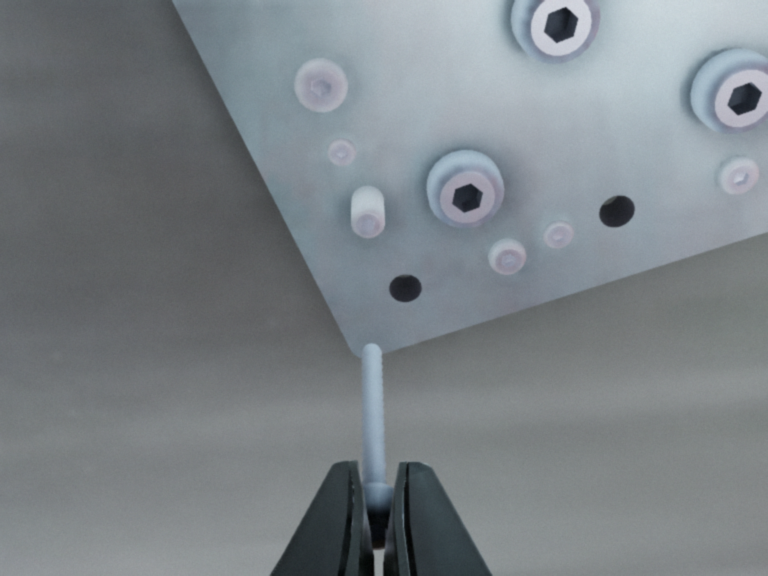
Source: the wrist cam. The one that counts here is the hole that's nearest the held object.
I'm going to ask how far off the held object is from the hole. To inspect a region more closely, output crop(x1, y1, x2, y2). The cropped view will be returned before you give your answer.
crop(230, 250, 480, 500)
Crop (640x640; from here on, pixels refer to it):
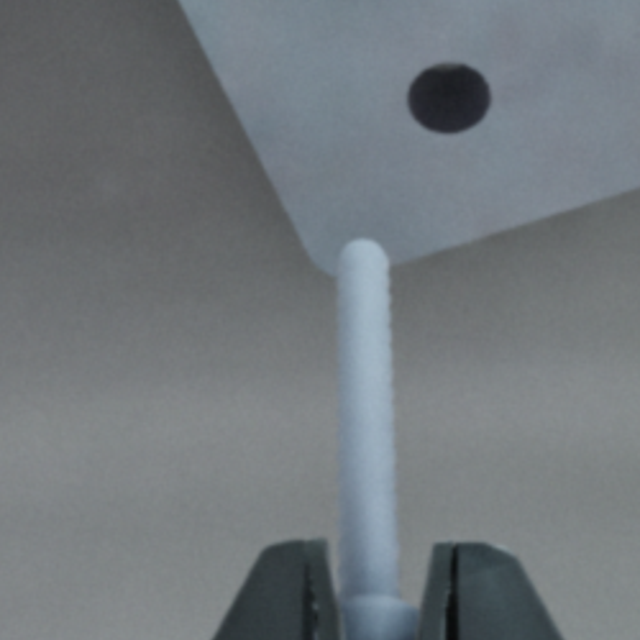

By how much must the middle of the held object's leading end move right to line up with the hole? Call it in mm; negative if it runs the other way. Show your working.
Leading end at (362, 257), hole at (449, 98)
Gap along the axis ≈ 14.3 mm
Pushed straight in, it lands at (360, 141)
Its miss has a component of 90.7 px left
Scale that way ≈ 13.86 px/mm
Offset = 90.7 / 13.86 = 6.5 mm
Answer: 6.5

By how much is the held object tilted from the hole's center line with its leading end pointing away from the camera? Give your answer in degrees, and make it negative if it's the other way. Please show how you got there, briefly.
If it were straight, the held object would be seen about 36° from end-on
It's seen about 36° from end-on
Its back end leans 36 - 36 = 0°
Answer: 0

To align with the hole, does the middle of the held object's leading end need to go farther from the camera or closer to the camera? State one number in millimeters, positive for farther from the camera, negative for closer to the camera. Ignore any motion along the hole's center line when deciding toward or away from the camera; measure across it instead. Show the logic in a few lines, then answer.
Leading end at (362, 257), hole at (449, 98)
Gap along the axis ≈ 14.3 mm
Pushed straight in, it lands at (360, 141)
Its miss has a component of 37.8 px farther from the camera
Scale that way ≈ 11.74 px/mm
Offset = 37.8 / 11.74 = 3.2 mm
Answer: -3.2
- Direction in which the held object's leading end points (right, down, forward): [-0.03, -0.51, 0.86]
